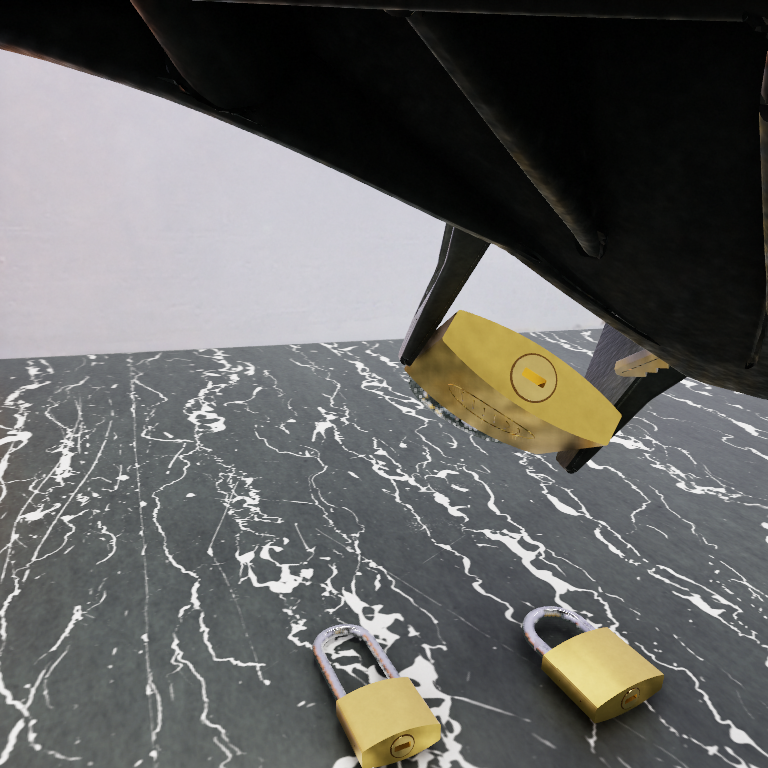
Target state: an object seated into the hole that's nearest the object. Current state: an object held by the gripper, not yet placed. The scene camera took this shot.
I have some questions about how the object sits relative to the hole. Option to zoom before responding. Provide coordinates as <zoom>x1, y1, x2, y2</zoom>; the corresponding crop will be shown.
<zoom>490, 300, 720, 530</zoom>
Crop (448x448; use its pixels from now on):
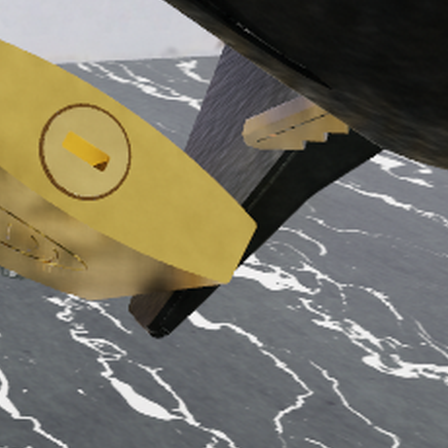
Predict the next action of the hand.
Tilt the object's tail end 2° toward the bottom of the picture, pivoting on its leading end. Twist it 14° clockwise, as seen from its tail end. Move the object 4.4 mm toward the top of the picture and 0.5 mm to the near side. Then slide it straight in.
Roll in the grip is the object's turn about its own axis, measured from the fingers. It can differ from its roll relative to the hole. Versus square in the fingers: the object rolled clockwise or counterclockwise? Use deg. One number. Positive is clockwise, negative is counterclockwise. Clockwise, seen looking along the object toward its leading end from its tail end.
-15
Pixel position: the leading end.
(252, 138)
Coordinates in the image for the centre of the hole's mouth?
(86, 151)
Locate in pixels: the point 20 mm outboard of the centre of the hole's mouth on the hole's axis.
(167, 120)
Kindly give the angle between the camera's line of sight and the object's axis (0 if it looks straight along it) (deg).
32
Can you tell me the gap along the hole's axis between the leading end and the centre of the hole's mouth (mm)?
32.6
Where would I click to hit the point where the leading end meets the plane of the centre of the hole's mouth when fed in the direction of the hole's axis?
(102, 184)
